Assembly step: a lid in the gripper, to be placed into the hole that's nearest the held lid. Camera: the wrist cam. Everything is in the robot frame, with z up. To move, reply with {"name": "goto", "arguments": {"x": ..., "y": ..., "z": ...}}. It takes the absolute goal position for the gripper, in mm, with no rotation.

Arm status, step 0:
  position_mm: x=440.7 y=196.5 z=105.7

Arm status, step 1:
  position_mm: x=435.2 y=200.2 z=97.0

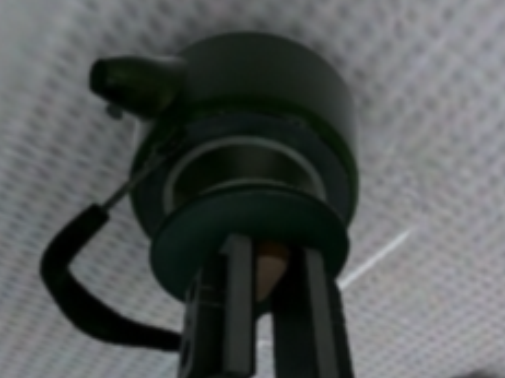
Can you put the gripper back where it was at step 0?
{"name": "goto", "arguments": {"x": 440.7, "y": 196.5, "z": 105.7}}

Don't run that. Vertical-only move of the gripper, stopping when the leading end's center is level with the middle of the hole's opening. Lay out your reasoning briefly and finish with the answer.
Now at x=435.2 y=200.2 z=97.0
Move by x=0.0 y=0.0 z=-17.0
x: 435.2 + 0.0 = 435.2
y: 200.2 + 0.0 = 200.2
z: 97.0 - 17.0 = 80.0
Answer: {"name": "goto", "arguments": {"x": 435.2, "y": 200.2, "z": 80.0}}
